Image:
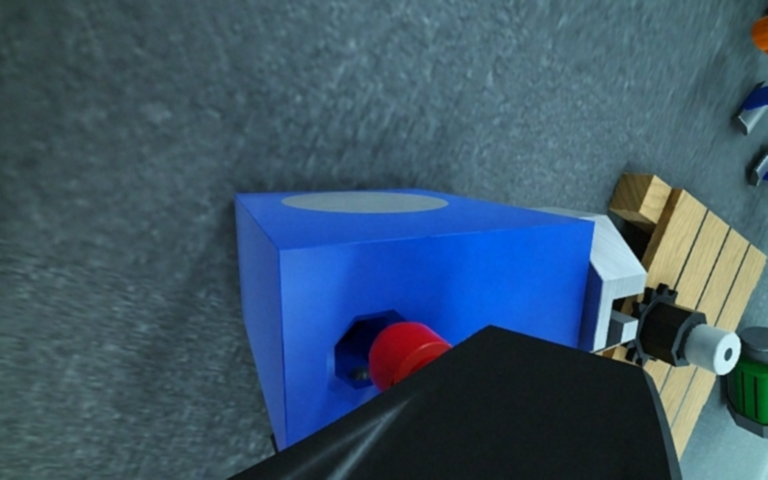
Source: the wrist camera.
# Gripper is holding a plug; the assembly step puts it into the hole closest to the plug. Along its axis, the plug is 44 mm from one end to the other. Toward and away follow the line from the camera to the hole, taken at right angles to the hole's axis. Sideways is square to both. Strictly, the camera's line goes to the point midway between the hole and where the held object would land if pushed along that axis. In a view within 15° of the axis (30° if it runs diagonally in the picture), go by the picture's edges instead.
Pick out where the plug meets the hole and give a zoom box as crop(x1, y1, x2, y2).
crop(260, 200, 490, 430)
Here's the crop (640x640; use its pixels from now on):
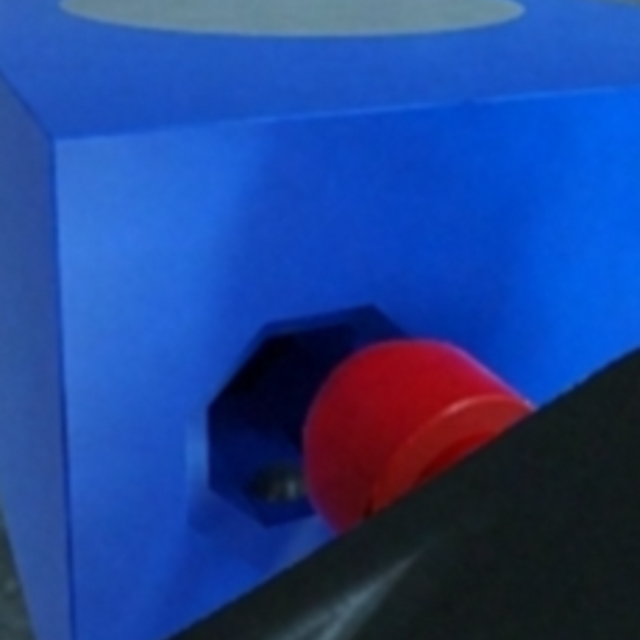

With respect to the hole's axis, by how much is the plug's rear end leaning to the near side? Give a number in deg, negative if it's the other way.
-6.5

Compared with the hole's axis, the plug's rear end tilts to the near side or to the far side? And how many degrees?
Far side, 6.5 deg

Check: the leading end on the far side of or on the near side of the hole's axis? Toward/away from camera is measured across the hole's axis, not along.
Near side

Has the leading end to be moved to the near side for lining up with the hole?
No

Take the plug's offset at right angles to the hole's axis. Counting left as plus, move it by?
4.5 mm

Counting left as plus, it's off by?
-4.5 mm
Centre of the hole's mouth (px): [318, 440]
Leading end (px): [372, 412]
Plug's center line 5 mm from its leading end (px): [407, 447]
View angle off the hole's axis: 37.6 deg
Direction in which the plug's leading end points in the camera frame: [-0.49, -0.28, 0.83]
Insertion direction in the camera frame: [-0.43, -0.20, 0.88]
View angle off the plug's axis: 45.1 deg
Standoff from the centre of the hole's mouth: 4.1 mm
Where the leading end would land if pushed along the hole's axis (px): [349, 389]
